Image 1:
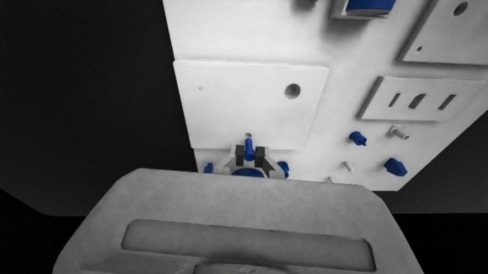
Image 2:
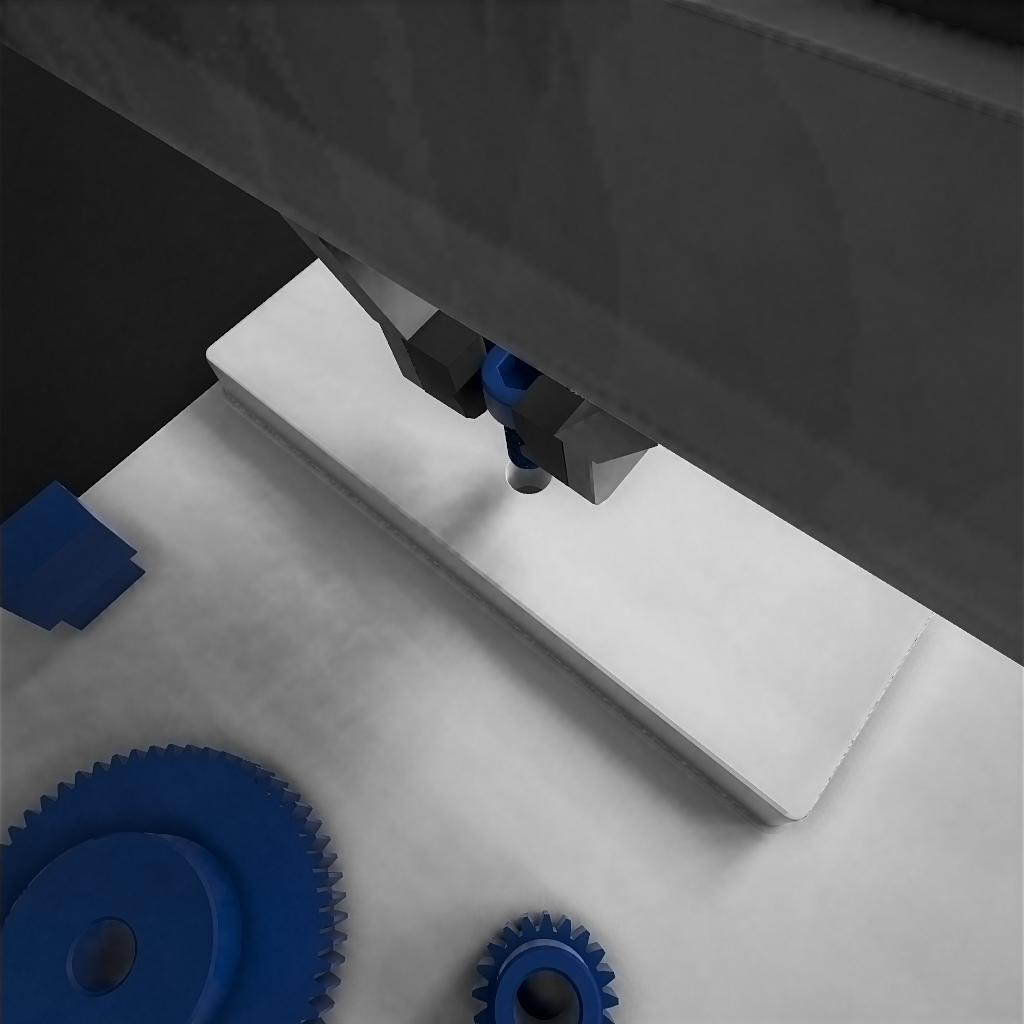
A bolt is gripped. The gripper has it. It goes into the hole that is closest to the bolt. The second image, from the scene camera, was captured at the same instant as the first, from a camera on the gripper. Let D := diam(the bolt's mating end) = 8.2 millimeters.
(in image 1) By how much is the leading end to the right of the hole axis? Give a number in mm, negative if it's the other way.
+0.4
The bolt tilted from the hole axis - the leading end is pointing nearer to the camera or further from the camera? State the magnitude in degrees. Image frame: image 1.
4° nearer
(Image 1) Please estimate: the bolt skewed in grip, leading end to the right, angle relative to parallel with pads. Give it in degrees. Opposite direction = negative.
-5
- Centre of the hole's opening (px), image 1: (247, 136)
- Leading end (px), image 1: (248, 140)
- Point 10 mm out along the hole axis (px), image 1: (248, 140)
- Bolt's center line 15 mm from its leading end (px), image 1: (249, 149)
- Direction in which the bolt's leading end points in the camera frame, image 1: [-0.02, -0.64, 0.77]
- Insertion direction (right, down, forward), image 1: [-0.02, -0.58, 0.81]
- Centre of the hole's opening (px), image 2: (528, 473)
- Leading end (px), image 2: (529, 451)
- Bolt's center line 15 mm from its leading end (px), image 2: (526, 411)
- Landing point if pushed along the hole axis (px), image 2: (529, 474)
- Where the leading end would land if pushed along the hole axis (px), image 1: (248, 136)
